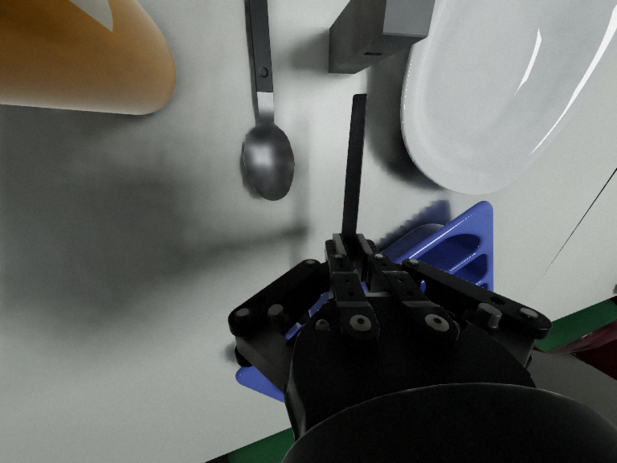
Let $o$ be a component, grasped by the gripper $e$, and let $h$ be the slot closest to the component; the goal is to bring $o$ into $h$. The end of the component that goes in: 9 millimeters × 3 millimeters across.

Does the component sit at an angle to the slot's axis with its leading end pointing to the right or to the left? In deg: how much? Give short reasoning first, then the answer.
Leading end at (360, 93)
50 mm back along its center line: (353, 179)
If it were straight, that would be at (352, 178)
The difference has a component of 0.5 px to the right
At about 1.45 px/mm, that's 0.5 / 1.45 = 0.3 mm
Its rear end leans asin(0.3 / 50) = 0° that way
Answer: 0 degrees

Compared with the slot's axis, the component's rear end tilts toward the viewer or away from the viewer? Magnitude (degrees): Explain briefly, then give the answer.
If it were straight, the component would be seen about 85° from end-on
It's seen about 81° from end-on
Its rear end leans 85 - 81 = 4° toward the viewer, so its leading end points away from the viewer
Answer: Toward, 4 degrees

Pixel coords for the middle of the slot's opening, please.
(373, 54)

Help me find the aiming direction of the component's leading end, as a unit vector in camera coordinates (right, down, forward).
[0.00, -0.91, -0.41]

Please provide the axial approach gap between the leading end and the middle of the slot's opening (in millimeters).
18.5 mm

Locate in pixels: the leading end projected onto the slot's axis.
(368, 93)

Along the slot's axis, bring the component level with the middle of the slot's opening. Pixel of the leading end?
(364, 53)

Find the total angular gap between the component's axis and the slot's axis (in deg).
4 degrees

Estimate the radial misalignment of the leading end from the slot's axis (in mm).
5.2 mm
